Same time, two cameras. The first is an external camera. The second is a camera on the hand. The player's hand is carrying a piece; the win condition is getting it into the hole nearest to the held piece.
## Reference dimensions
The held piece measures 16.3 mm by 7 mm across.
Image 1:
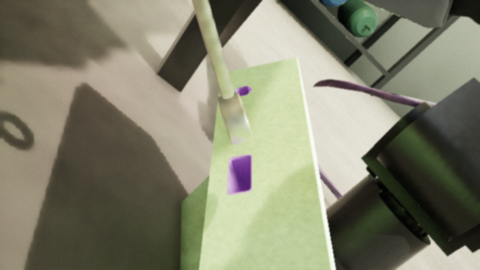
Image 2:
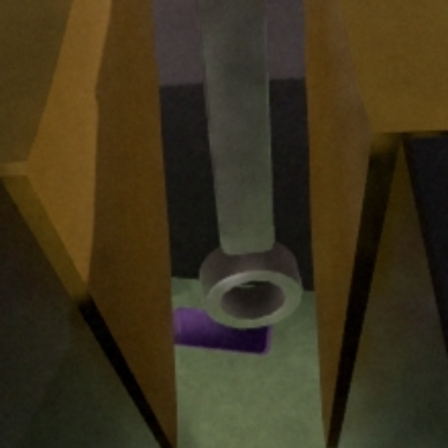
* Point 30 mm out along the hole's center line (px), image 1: (214, 100)
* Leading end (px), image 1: (240, 137)
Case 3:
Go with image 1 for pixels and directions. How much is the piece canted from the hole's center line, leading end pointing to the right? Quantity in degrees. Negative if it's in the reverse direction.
-1.1
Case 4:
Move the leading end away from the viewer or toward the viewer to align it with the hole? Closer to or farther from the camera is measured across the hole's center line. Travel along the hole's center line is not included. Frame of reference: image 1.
Toward
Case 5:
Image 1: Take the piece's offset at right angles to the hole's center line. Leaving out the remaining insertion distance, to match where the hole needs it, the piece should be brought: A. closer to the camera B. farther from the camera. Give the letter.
A
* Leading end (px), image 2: (252, 312)
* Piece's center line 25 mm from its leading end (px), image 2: (245, 217)
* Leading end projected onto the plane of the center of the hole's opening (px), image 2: (252, 346)
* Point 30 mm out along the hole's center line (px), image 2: (214, 221)
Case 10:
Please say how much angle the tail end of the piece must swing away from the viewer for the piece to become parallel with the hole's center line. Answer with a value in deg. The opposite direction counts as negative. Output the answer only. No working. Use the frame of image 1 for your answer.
2.1
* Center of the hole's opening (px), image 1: (239, 173)
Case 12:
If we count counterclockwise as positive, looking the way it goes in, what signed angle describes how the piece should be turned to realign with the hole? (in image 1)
-13.9°
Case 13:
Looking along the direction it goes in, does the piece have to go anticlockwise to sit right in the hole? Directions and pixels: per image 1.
No
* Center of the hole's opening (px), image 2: (220, 330)
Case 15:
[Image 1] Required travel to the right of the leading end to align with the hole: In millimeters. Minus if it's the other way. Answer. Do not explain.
-3.9
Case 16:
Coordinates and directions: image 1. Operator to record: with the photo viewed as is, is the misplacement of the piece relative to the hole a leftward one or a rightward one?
Rightward
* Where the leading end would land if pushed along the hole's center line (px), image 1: (247, 160)
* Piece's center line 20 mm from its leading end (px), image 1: (225, 88)
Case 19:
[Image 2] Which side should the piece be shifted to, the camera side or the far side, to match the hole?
The far side, 3.5 mm.
